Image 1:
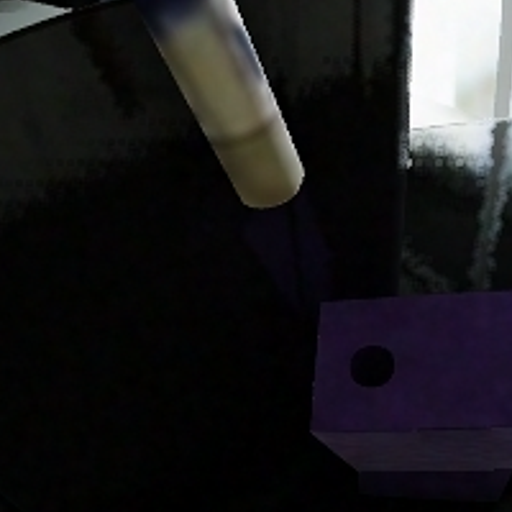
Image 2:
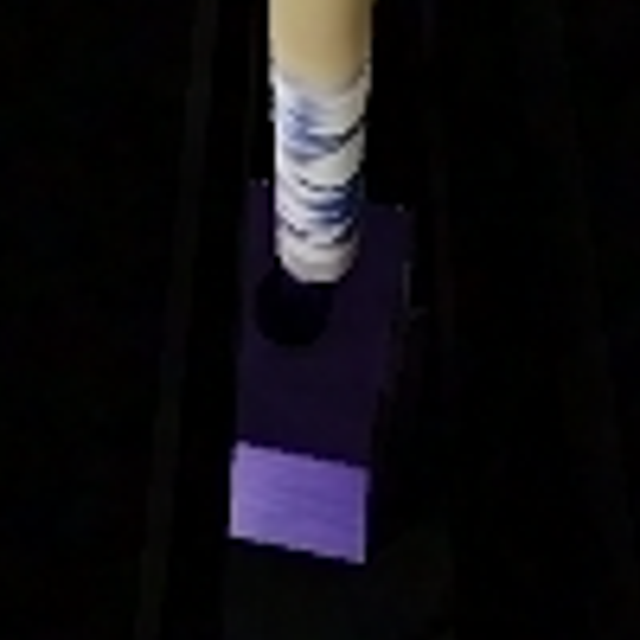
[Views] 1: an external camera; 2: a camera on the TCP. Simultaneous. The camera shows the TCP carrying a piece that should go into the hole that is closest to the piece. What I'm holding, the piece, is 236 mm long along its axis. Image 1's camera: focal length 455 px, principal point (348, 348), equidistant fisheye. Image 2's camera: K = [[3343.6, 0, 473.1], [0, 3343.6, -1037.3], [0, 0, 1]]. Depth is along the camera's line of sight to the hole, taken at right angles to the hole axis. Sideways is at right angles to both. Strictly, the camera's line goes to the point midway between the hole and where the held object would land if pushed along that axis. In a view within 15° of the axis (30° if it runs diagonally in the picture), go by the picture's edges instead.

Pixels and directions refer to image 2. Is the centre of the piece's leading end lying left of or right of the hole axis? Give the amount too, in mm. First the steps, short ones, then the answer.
Leading end at (318, 241), hole at (292, 305)
Gap along the axis ≈ 39.9 mm
Pushed straight in, it lands at (320, 356)
Its miss has a component of 29.3 px right
Scale that way ≈ 9.85 px/mm
Offset = 29.3 / 9.85 = 3.0 mm
Answer: right, 3.0 mm

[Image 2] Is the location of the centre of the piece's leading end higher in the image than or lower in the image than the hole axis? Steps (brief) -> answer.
Leading end at (318, 241), hole at (292, 305)
Gap along the axis ≈ 39.9 mm
Pushed straight in, it lands at (320, 356)
Its miss has a component of 50.6 px down in the image
Scale that way ≈ 10.31 px/mm
Offset = 50.6 / 10.31 = 4.9 mm
Answer: lower

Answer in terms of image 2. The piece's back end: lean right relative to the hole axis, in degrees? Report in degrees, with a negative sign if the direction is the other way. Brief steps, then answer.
Leading end at (318, 241)
50 mm back along its center line: (320, 114)
If it were straight, that would be at (316, 59)
The difference has a component of 5.8 px right
At about 12.63 px/mm, that's 5.8 / 12.63 = 0.5 mm
Its back end leans asin(0.5 / 50) = 1° that way, so its leading end points left
Answer: 1

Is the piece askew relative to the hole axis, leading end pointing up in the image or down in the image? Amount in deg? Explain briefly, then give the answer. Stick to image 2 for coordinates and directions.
Leading end at (318, 241)
50 mm back along its center line: (320, 114)
If it were straight, that would be at (316, 59)
The difference has a component of 54.3 px down in the image
At about 12.66 px/mm, that's 54.3 / 12.66 = 4.3 mm
Its back end leans asin(4.3 / 50) = 5° that way, so its leading end points up in the image
Answer: up, 5 degrees
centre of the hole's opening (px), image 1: (372, 366)
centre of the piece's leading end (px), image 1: (274, 190)
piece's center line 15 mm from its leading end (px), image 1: (219, 73)
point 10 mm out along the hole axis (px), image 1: (361, 341)
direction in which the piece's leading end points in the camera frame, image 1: [0.24, 0.49, 0.84]
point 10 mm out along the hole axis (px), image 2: (291, 277)
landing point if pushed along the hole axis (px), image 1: (352, 344)

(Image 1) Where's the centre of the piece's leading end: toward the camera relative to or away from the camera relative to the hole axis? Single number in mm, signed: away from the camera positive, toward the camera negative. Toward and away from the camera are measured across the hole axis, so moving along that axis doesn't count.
5.5

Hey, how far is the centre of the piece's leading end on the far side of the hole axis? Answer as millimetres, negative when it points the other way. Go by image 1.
5.5
